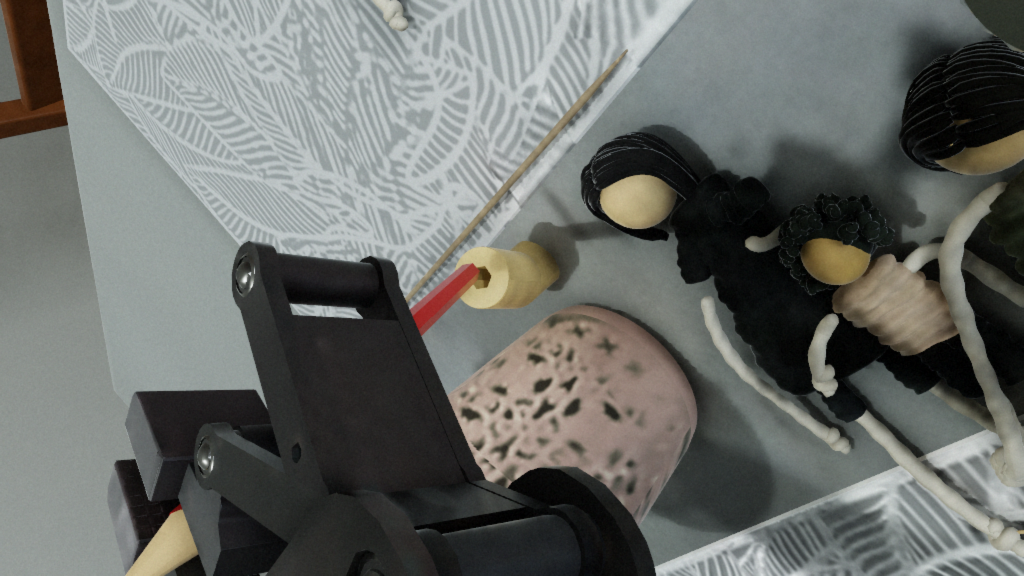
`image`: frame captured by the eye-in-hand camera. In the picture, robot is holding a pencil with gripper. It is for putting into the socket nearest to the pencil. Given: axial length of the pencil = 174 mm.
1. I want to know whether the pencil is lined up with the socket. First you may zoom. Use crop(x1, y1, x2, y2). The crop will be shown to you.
crop(400, 230, 510, 340)
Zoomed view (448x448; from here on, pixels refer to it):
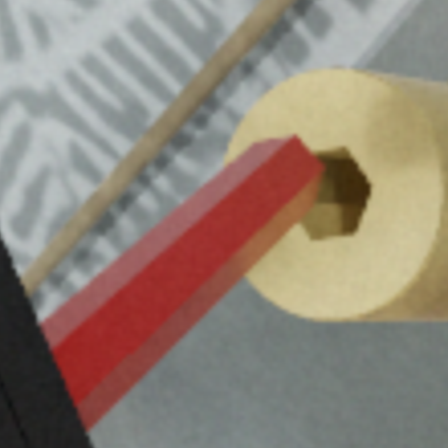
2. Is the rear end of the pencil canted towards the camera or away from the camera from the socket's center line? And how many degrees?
14° towards
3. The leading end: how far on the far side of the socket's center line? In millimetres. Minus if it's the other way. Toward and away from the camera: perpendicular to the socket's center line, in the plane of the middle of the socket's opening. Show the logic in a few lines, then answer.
Leading end at [286, 172], socket at [328, 194]
Gap along the axis ≈ 10.0 mm
Pushed straight in, it lands at [339, 176]
Its miss has a component of 9.5 px towards the camera
Scale that way ≈ 10.11 px/mm
Offset = 9.5 / 10.11 = 0.9 mm
So: -0.9
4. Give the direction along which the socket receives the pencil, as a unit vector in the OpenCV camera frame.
[0.42, 0.02, 0.91]
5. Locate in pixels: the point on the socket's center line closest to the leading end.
[274, 190]
